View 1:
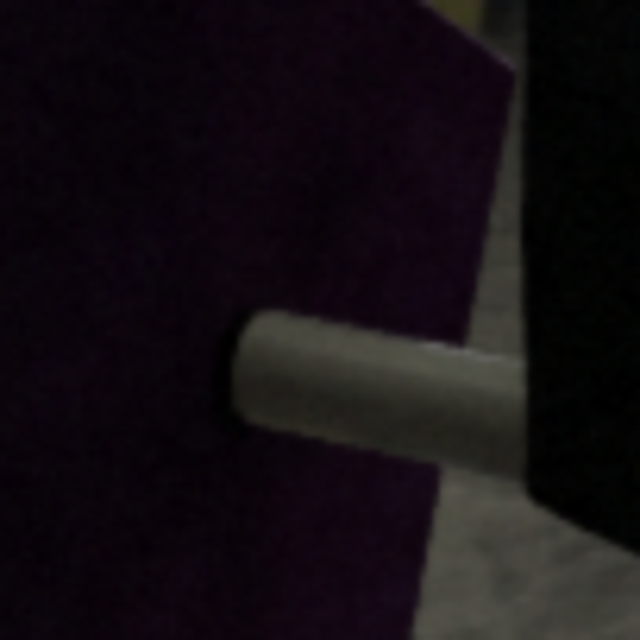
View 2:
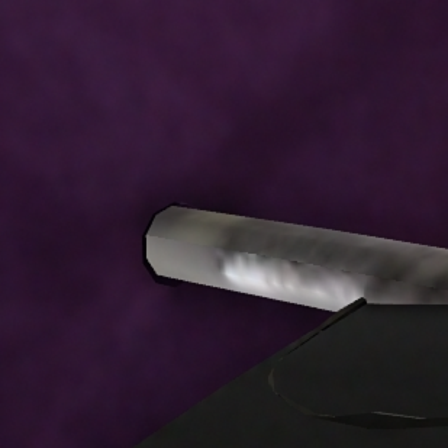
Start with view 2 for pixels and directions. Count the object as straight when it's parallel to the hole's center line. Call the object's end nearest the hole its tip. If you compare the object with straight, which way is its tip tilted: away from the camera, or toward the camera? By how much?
Toward the camera, 3 degrees
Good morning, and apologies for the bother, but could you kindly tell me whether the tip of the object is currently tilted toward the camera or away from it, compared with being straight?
Toward
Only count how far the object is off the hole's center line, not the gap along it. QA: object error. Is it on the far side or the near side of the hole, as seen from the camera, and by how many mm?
Near side, 0.7 mm
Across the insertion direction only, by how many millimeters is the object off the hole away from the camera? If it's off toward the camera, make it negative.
-0.7 mm
